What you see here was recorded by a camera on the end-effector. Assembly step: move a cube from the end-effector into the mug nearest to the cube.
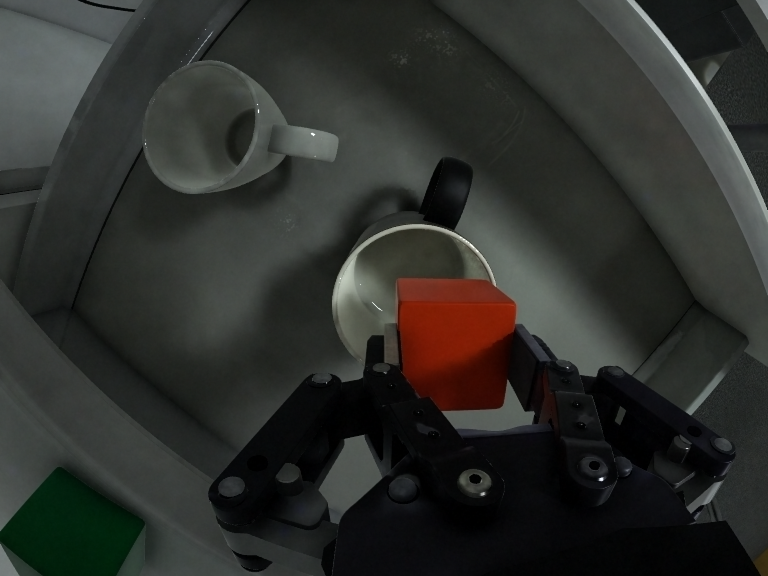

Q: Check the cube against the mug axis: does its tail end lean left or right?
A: Right

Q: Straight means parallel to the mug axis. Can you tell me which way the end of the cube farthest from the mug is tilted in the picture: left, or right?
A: Right

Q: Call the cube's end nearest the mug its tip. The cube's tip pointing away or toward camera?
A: away

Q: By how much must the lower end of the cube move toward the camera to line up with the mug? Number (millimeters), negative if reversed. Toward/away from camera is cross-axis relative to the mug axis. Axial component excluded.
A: +11.0

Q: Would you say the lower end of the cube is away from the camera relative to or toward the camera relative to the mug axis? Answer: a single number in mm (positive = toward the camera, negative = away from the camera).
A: -11.0

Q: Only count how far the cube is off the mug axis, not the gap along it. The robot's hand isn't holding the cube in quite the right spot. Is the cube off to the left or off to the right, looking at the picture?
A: It's off to the right.

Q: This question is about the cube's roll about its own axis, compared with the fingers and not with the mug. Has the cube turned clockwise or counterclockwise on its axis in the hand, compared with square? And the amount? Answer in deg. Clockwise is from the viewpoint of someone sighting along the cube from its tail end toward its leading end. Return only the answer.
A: 0.4 degrees clockwise
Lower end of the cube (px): (440,324)
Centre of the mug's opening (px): (415,308)
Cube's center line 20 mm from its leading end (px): (445,336)
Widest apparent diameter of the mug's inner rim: 158 px
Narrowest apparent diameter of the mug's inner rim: 148 px
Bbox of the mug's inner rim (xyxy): [336, 229, 493, 377]
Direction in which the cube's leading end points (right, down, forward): [0.00, -0.22, 0.98]
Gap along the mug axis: 3.2 mm
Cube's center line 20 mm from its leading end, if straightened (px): (445,339)
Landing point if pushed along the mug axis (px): (439,321)
